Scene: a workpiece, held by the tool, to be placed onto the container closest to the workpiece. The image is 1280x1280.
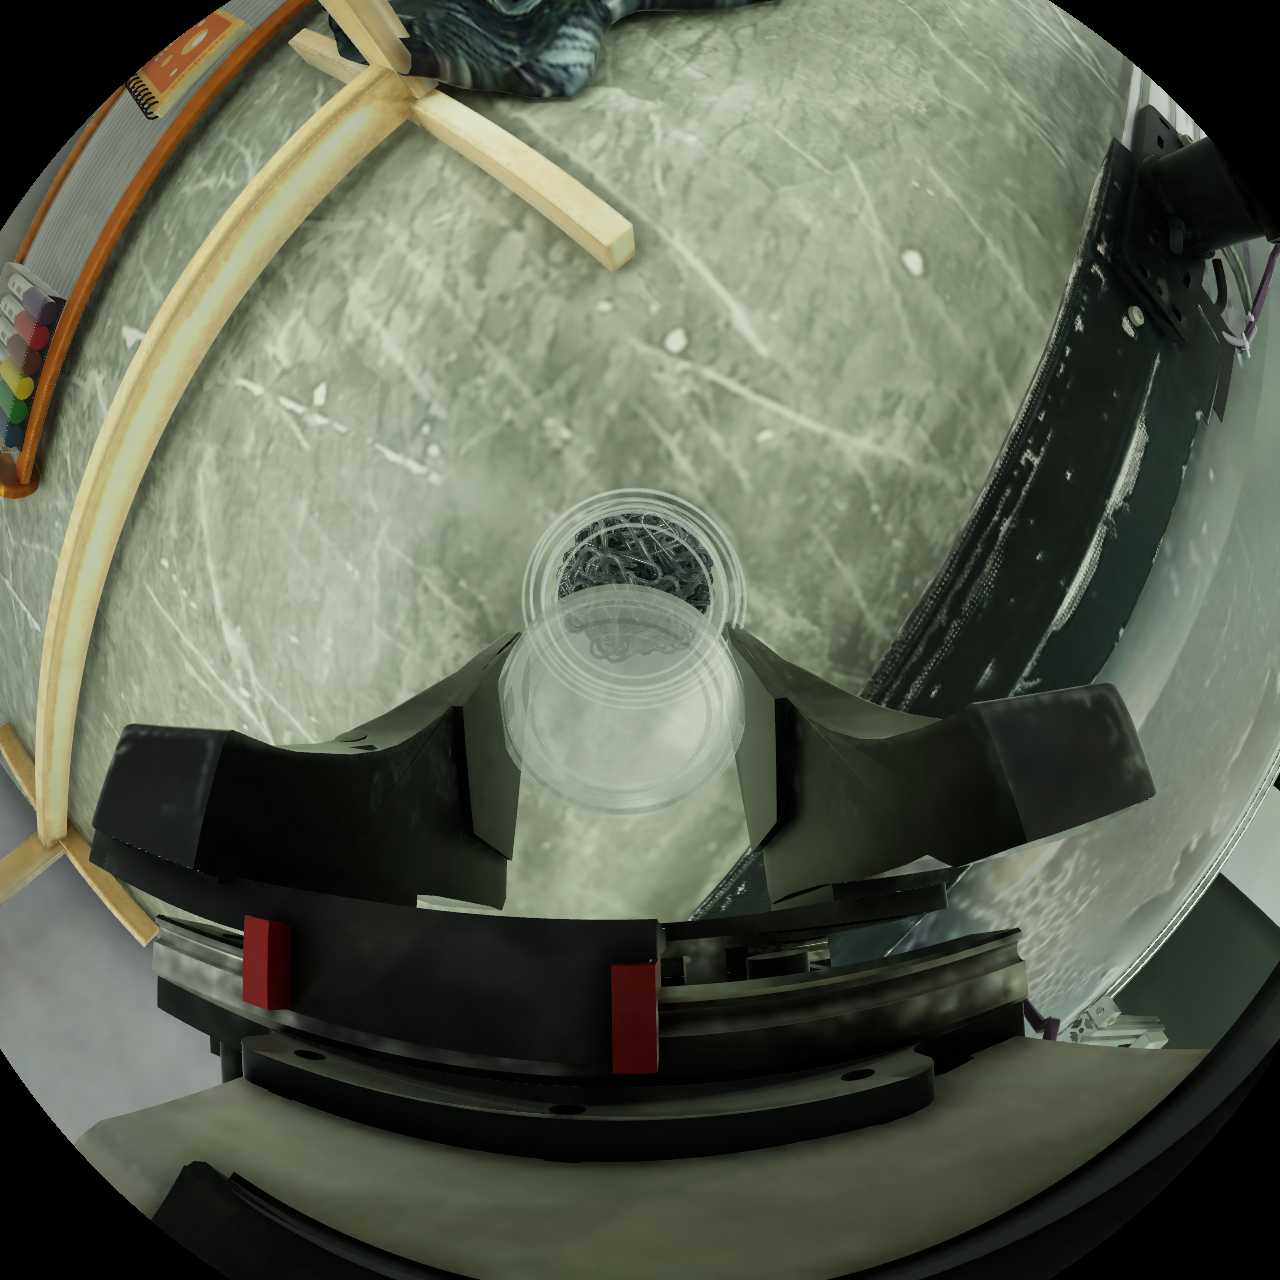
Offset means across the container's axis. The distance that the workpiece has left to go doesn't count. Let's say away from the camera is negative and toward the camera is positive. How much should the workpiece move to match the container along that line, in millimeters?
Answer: +21.8 mm
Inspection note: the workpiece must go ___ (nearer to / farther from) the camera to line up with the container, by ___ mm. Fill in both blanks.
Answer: Nearer to, 21.8 mm
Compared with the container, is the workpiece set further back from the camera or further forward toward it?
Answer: Further back
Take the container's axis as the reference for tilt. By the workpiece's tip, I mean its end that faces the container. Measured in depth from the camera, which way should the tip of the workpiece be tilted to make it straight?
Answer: Away from the camera
